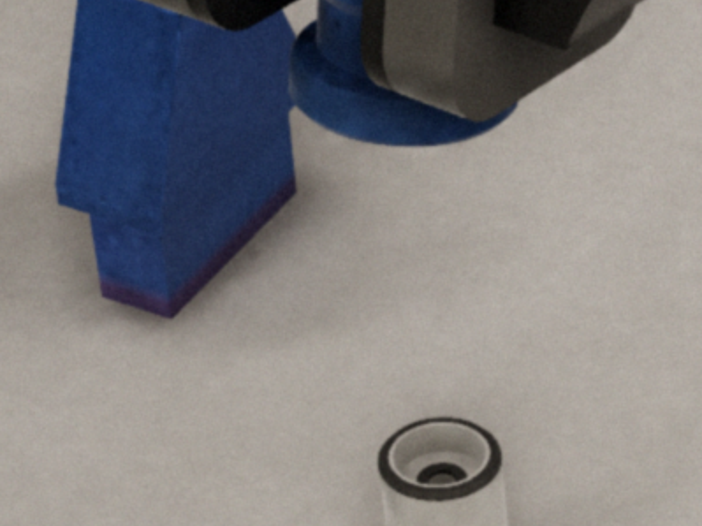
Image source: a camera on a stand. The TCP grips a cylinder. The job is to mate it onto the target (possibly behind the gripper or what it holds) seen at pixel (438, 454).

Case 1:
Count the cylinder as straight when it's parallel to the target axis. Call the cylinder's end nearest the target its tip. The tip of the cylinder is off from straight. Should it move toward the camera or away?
away
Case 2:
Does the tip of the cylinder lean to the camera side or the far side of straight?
It leans to the camera side, by 7.2°.
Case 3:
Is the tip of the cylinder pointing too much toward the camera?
Yes
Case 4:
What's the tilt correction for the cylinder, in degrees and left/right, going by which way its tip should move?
6.9° right
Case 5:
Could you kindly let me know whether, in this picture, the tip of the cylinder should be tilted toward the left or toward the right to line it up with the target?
The tip should be tilted toward the right.
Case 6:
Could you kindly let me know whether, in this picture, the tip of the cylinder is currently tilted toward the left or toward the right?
The tip is tilted toward the left.
